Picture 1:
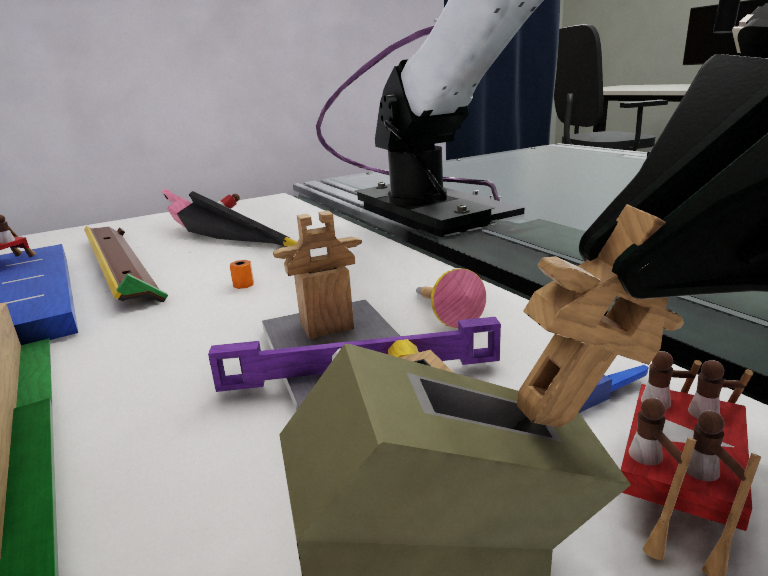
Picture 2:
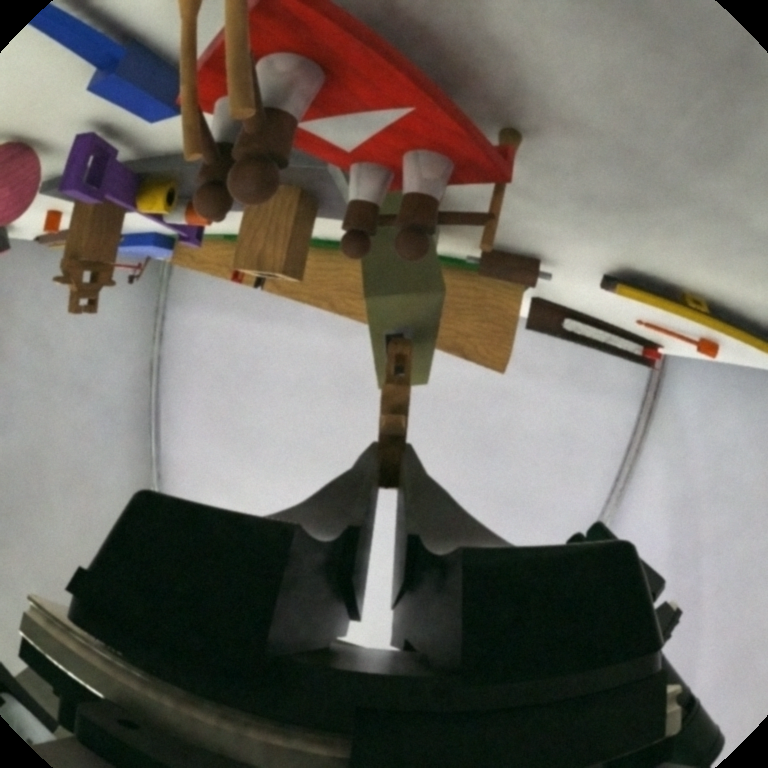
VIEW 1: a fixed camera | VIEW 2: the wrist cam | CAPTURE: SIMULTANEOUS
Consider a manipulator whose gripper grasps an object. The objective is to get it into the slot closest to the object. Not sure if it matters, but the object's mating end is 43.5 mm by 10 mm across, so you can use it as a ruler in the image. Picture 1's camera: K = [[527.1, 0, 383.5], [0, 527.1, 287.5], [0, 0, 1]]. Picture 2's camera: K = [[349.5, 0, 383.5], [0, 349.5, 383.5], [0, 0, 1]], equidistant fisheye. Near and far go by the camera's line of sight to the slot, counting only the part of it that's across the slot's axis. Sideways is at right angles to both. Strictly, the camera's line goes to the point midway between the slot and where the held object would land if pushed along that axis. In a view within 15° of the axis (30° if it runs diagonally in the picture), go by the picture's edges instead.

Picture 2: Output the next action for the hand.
Tilt the object's tail end 11 deg right, pivoting on its leading end. Move the object 2 mm left and 17 mm away from the camera. Then guide it straight in.
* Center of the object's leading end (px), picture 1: (537, 417)
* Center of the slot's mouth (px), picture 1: (489, 409)
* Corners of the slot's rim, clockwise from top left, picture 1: (419, 378), (533, 407), (553, 437), (434, 412)
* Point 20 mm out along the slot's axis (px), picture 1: (539, 357)
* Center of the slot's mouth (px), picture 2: (398, 356)
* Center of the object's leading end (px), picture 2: (401, 343)
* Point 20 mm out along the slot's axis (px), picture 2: (403, 396)
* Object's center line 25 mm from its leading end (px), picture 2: (396, 399)
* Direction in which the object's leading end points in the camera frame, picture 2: [0.09, -0.94, 0.32]
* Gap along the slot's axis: 2 mm
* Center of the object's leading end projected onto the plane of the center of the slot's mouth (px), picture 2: (400, 339)
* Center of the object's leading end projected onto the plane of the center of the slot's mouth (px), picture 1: (532, 422)
